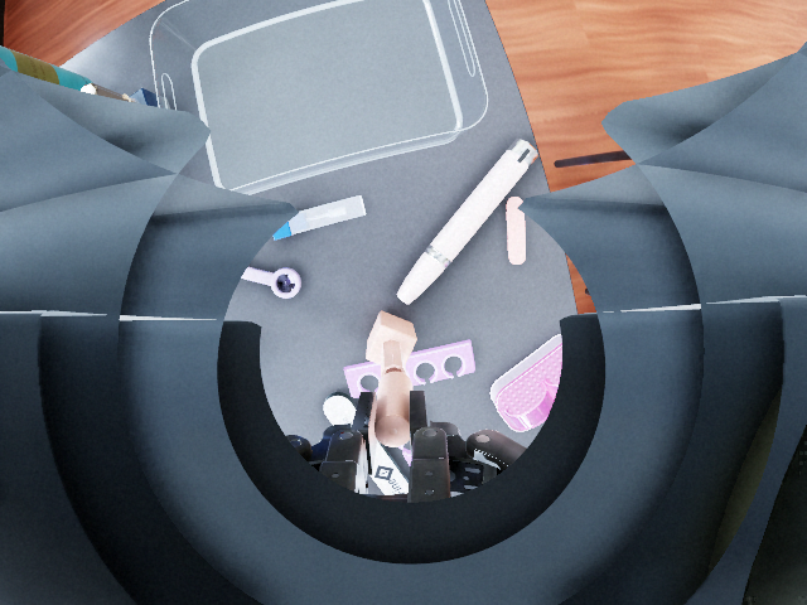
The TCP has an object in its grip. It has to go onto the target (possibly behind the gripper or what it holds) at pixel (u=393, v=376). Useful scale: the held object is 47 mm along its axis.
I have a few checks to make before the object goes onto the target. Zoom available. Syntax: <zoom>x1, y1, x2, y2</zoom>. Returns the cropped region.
<zoom>320, 310, 450, 440</zoom>
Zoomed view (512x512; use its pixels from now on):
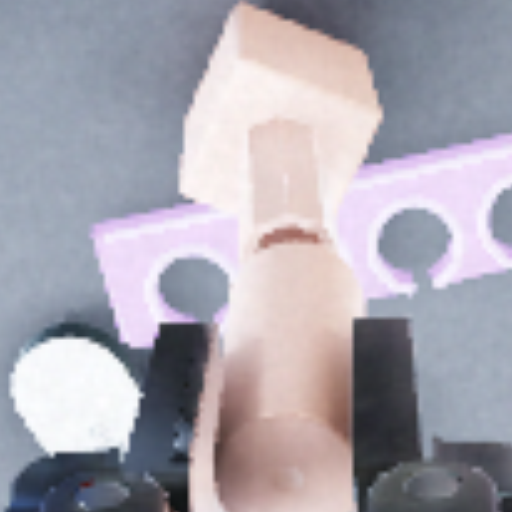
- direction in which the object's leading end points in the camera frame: [0.01, -0.22, 0.97]
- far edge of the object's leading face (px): (302, 362)
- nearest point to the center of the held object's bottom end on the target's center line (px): (291, 273)
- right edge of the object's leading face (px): (363, 298)
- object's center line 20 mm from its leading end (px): (293, 369)
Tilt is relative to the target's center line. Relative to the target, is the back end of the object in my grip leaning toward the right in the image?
No
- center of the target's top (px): (289, 260)
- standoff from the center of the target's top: 4.5 mm
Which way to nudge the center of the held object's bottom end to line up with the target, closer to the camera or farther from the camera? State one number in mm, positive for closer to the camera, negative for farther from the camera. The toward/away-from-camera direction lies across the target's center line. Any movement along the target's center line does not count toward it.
4.4
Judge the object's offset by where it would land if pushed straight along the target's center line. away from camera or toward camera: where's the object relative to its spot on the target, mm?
away from camera, 4.4 mm
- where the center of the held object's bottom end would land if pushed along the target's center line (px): (295, 289)
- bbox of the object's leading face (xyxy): [230, 242, 363, 362]
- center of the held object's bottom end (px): (296, 303)
